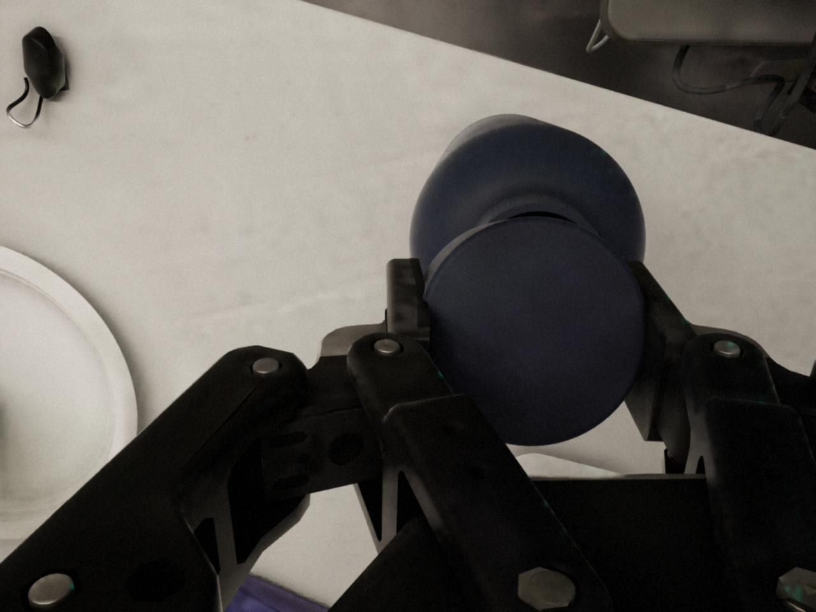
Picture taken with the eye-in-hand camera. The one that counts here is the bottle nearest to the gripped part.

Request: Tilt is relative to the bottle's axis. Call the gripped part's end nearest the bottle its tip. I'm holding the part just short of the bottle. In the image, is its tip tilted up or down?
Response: Down
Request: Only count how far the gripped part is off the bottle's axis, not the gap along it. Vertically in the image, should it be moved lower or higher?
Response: Higher
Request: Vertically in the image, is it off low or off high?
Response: Low
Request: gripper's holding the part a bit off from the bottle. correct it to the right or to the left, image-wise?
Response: to the right
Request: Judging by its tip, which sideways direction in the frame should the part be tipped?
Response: Right
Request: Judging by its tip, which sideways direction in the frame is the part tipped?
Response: Left
